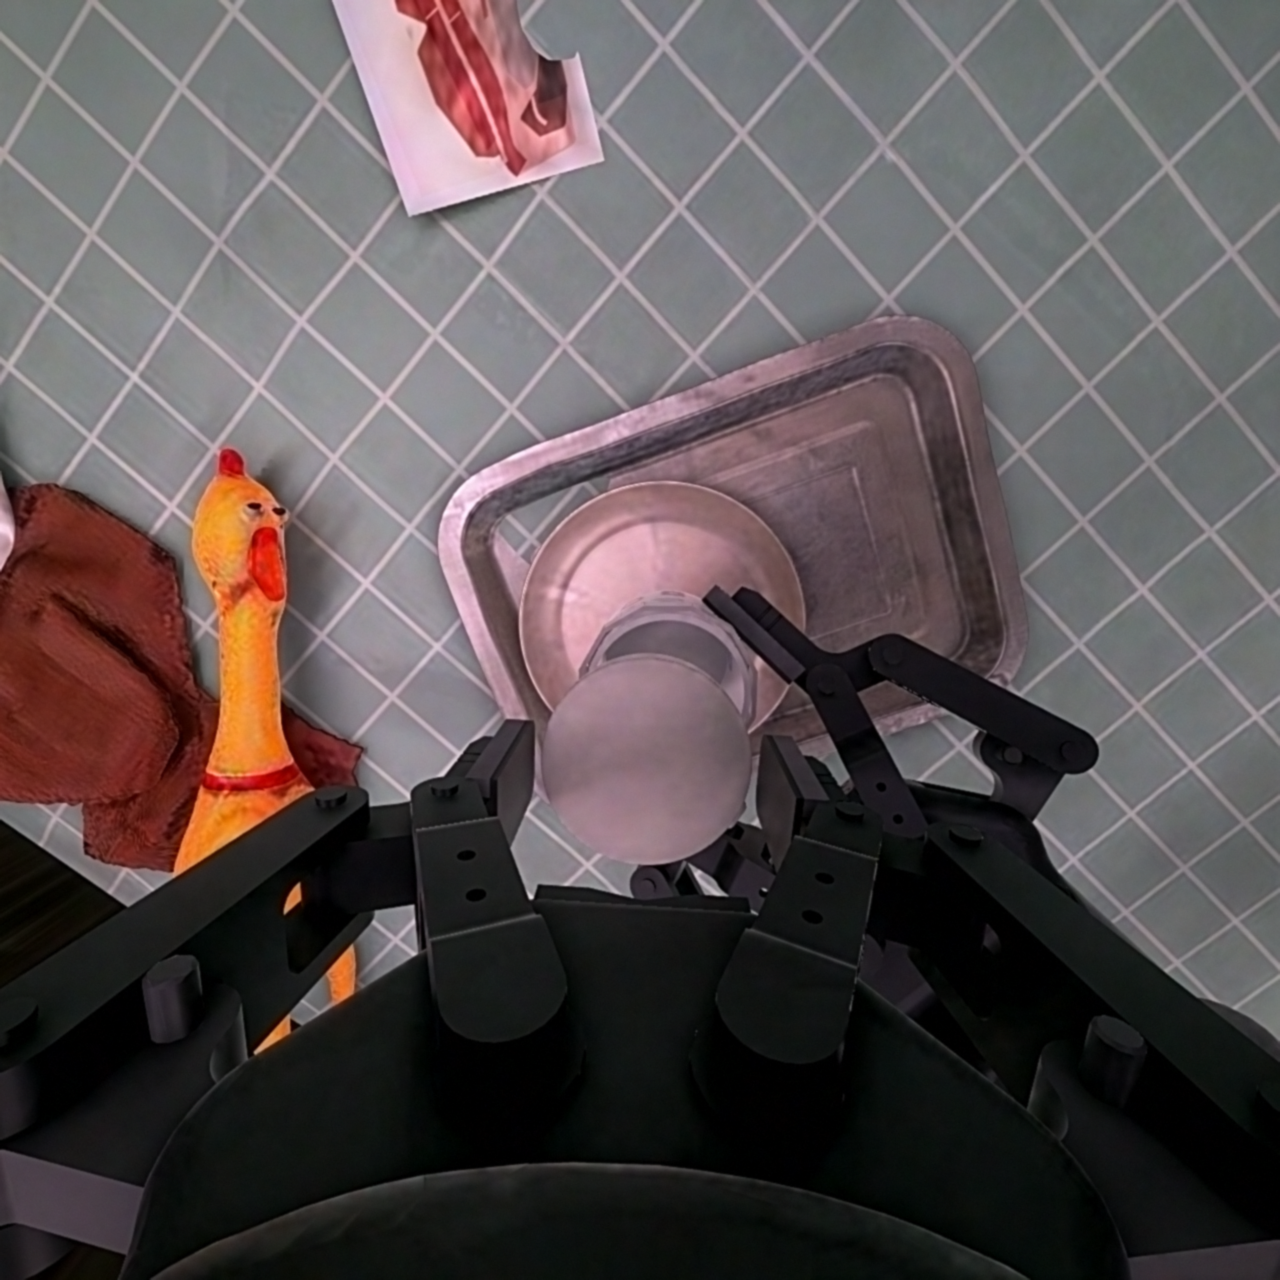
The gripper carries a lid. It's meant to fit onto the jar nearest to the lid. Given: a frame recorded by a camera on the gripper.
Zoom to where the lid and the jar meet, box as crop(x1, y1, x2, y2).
crop(430, 590, 890, 1050)
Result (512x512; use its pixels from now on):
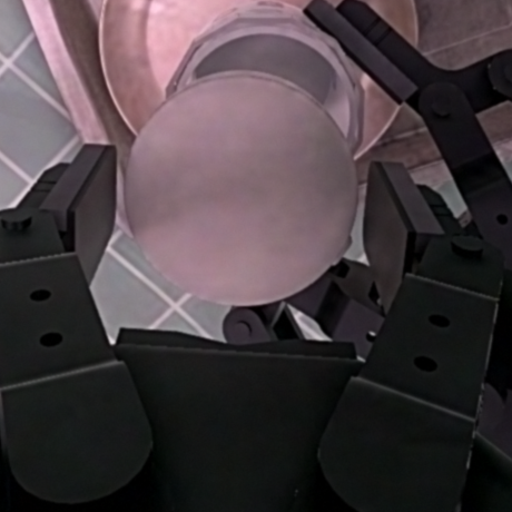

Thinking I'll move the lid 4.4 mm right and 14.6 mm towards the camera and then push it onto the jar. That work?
Not yet. Swing the lid's rear end 8 degrees away from the camera, pivoting on its leading end. Then make that move, and slide it straight on.
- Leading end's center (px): [248, 184]
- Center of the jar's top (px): [264, 117]
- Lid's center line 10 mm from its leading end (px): [247, 196]
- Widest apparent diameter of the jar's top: 185 px
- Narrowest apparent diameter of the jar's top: 175 px
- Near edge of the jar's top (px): [262, 25]
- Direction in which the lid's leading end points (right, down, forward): [0.03, -0.08, 1.00]
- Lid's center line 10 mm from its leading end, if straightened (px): [247, 202]
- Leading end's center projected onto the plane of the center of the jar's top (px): [248, 173]
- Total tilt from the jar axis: 8 degrees
